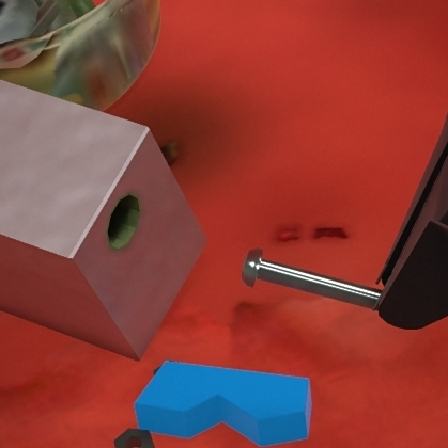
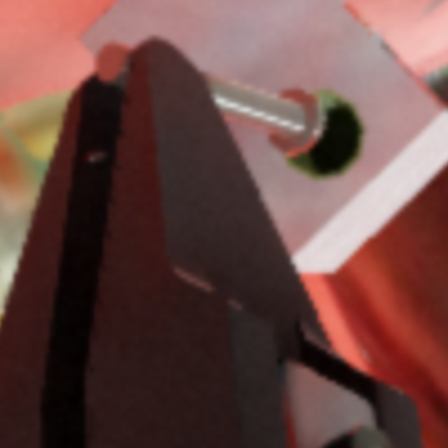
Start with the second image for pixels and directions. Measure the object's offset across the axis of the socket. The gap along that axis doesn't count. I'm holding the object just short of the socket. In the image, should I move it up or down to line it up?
up

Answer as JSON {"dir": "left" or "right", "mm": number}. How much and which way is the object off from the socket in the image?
{"dir": "right", "mm": 3}

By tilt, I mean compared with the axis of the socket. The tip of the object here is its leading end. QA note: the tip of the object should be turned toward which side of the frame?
Left

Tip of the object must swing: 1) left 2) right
1

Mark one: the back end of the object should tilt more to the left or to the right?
right

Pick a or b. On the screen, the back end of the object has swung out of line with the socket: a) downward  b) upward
b

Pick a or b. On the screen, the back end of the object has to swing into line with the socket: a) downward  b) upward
a
